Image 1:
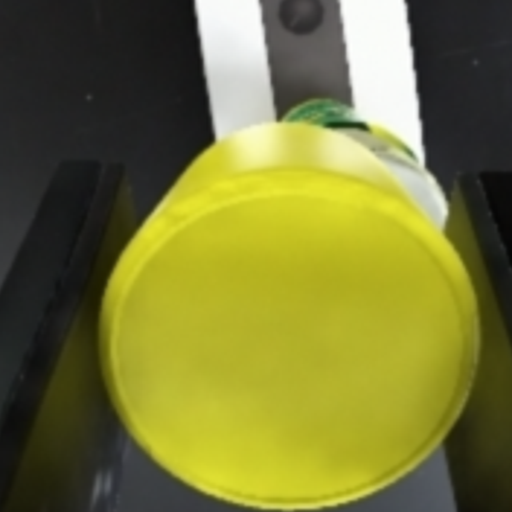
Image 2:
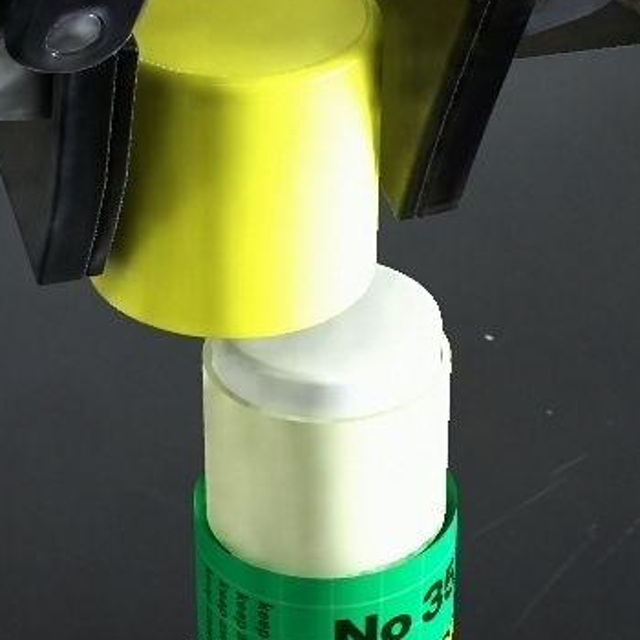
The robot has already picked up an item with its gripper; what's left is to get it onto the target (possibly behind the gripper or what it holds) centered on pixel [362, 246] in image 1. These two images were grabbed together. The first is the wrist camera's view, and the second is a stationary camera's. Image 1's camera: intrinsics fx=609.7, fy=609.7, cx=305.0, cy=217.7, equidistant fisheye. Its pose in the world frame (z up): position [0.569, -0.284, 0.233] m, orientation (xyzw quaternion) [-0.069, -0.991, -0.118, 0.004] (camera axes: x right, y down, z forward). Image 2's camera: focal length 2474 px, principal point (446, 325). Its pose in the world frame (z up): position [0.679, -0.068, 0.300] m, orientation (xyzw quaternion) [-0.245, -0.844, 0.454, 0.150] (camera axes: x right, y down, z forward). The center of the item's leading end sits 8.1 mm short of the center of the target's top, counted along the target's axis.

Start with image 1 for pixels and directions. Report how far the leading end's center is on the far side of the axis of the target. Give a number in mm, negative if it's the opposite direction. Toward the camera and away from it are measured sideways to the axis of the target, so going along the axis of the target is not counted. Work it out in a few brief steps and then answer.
Image 1: leading end at (287, 249), target at (362, 246)
Image 2: leading end at (231, 258), target at (326, 313)
Let g be the gap along the axis, d the offset away from image 1's camera, and s the offset to the right in image 1
s ≈ -9.4 mm
In image 1 it looks -3.1 mm out along the axis: 0.3 g + 0.94 d + 0.18 s = -3.1
In image 2 it looks 5.7 mm out along the axis: 0.84 g - 0.44 d + 0.31 s = 5.7
Solving: g = 8.1 mm, d = -4.1 mm
Answer: -4.1

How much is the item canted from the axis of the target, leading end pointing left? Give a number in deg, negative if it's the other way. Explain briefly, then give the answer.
Leading end at (287, 249)
20 mm back along its center line: (288, 318)
If it were straight, that would be at (286, 313)
The difference has a component of 1.3 px right
At about 11.32 px/mm, that's 1.3 / 11.32 = 0.1 mm
Its rear end leans asin(0.1 / 20) = 0° that way
Answer: 0

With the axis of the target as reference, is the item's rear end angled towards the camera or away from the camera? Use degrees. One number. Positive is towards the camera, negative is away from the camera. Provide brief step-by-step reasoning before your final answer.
Leading end at (287, 249)
20 mm back along its center line: (288, 318)
If it were straight, that would be at (286, 313)
The difference has a component of 6.0 px away from the camera
At about 10.49 px/mm, that's 6.0 / 10.49 = 0.6 mm
Its rear end leans asin(0.6 / 20) = 2° that way, so its leading end points towards the camera
Answer: -2

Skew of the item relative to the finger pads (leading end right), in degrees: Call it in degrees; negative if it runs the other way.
-1

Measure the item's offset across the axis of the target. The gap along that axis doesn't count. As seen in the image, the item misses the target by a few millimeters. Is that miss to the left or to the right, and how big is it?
To the left, 9.4 mm

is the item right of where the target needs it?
no
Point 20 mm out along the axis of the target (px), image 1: (384, 301)
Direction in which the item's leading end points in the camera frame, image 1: [-0.04, -0.26, 0.97]
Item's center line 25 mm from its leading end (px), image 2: (232, 46)
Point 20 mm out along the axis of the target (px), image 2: (327, 150)
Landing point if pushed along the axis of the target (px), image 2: (232, 323)
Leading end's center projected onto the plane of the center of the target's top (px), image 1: (287, 231)

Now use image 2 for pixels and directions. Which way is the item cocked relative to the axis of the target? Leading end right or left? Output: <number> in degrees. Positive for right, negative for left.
-1
